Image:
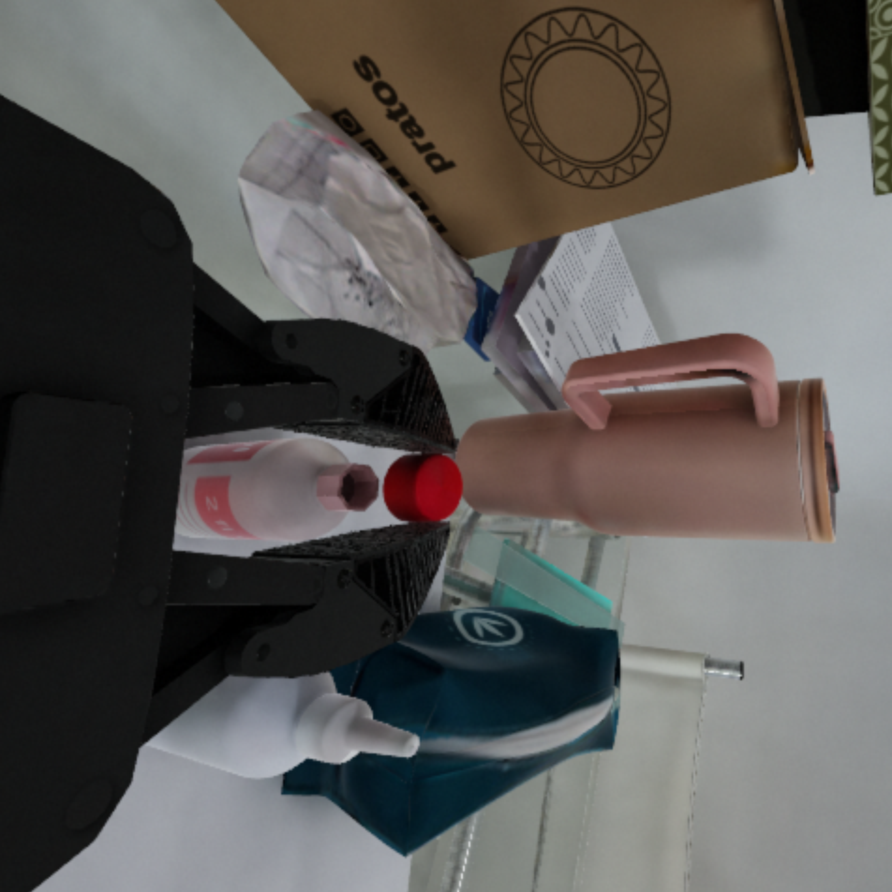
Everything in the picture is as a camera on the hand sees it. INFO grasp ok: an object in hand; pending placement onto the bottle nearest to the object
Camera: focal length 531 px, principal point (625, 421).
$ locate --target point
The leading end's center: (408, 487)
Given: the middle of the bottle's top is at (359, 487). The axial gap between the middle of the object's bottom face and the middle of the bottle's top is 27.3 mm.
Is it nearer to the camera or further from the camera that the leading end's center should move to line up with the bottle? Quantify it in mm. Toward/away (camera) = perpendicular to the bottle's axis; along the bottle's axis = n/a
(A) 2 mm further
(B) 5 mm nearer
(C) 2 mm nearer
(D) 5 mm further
A

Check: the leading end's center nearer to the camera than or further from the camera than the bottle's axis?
Nearer

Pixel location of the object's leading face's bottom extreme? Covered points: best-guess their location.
(407, 521)

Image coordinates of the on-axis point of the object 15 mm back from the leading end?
(440, 487)

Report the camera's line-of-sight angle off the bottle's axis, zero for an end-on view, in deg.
39.0 degrees

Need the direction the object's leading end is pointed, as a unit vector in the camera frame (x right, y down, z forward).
[-0.91, 0.06, 0.41]

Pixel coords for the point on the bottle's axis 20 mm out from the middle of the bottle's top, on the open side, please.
(397, 486)

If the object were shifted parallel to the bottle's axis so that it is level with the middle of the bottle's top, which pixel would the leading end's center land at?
(354, 489)

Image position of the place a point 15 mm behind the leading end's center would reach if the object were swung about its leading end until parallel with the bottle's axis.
(440, 486)
